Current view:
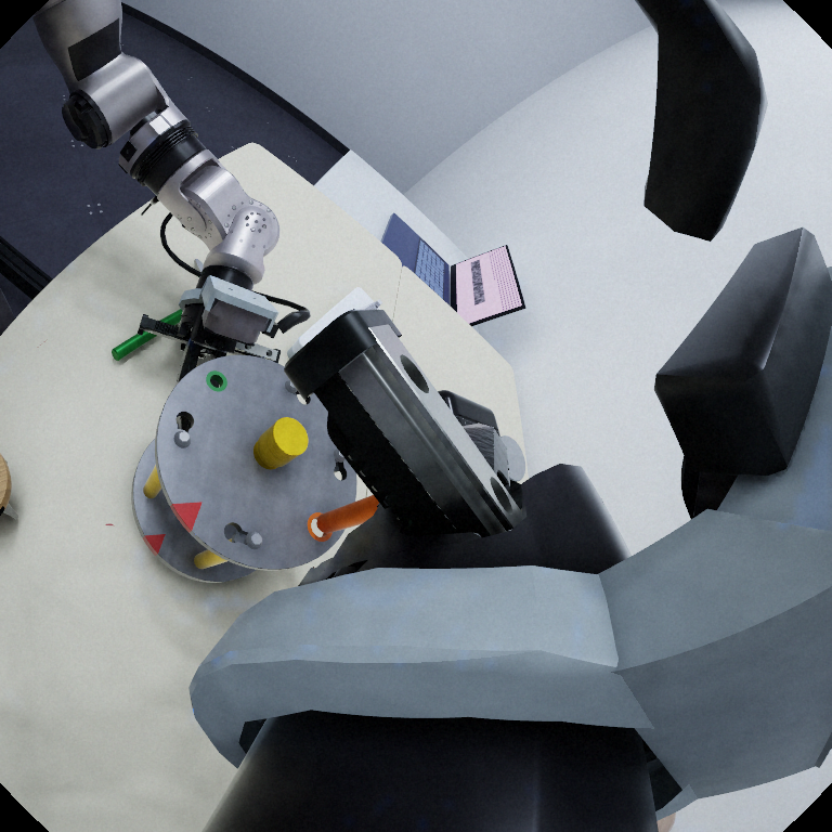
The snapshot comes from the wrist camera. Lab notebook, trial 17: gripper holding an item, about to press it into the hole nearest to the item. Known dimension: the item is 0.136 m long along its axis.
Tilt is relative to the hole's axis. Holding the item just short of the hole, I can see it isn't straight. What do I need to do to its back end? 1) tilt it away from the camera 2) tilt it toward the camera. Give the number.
1
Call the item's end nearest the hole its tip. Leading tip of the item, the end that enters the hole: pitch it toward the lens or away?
Toward the lens
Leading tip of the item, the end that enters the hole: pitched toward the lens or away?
Away
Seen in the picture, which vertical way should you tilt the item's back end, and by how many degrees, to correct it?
Up, 1.6°
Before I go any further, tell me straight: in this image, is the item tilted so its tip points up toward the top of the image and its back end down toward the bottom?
Yes
